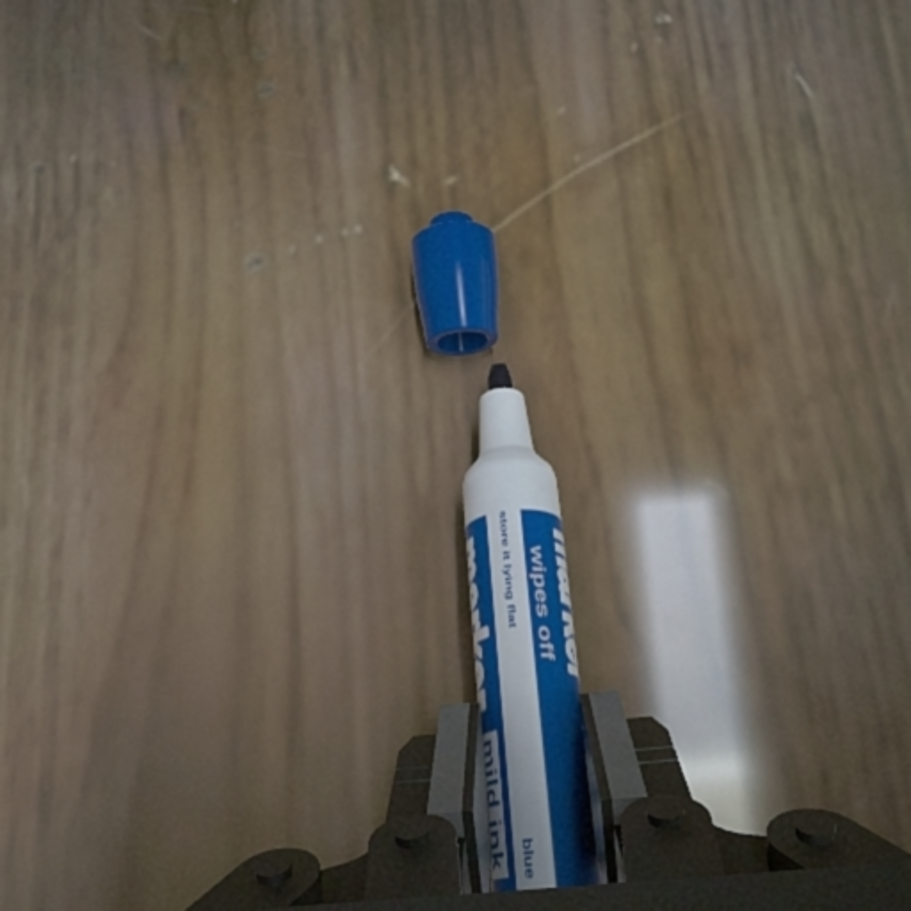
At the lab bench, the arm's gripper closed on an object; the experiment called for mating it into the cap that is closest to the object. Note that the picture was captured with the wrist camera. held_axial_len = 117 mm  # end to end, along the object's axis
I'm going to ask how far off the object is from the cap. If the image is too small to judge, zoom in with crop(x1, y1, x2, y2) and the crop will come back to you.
crop(380, 230, 680, 530)
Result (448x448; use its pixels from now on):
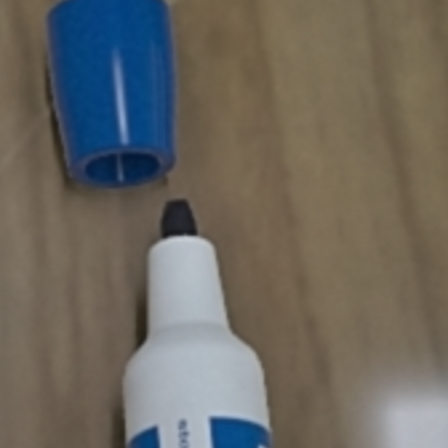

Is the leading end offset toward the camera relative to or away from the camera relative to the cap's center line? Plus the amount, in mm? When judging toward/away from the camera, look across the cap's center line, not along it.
5 mm toward

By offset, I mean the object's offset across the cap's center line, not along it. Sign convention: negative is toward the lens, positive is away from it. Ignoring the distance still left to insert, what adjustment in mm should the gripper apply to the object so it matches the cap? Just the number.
5

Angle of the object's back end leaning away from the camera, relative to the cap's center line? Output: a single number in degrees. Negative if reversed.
-8

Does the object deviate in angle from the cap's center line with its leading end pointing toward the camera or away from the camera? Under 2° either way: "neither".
away

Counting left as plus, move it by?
6 mm

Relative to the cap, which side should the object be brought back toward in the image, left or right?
Left

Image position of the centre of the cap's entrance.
(122, 168)

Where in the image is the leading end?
(171, 196)

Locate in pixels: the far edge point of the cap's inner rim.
(124, 182)

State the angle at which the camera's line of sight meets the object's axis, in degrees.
61

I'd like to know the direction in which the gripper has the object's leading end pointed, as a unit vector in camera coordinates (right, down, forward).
[-0.06, -0.91, 0.41]

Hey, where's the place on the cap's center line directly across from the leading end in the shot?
(126, 214)

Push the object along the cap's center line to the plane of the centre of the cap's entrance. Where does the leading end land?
(167, 148)
